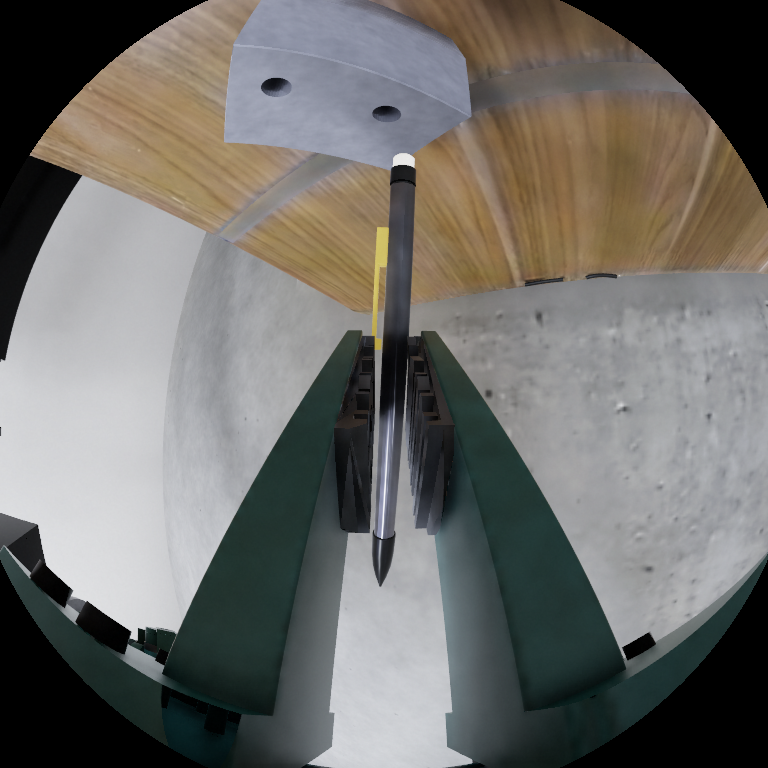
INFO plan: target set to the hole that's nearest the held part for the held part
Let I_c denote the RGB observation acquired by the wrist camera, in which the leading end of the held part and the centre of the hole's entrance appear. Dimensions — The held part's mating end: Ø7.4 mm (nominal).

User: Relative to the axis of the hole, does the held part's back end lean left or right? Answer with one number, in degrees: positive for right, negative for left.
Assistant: 0
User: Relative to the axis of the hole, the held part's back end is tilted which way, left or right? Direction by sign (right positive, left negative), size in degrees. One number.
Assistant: 0
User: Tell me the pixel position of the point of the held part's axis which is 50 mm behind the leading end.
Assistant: (396, 320)
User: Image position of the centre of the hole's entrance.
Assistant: (386, 114)
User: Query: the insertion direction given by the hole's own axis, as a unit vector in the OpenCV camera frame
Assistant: [0.06, -0.98, -0.20]
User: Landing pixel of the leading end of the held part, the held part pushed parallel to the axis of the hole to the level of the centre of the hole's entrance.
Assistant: (405, 114)
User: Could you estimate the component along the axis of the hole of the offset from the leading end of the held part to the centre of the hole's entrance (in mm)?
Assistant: 18 mm
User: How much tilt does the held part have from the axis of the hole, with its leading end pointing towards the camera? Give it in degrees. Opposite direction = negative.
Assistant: 1
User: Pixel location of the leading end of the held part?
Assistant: (403, 157)
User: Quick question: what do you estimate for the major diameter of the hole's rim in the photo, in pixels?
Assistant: 29 px
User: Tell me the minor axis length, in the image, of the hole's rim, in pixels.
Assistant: 16 px
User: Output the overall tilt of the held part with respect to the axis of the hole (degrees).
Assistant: 1 deg
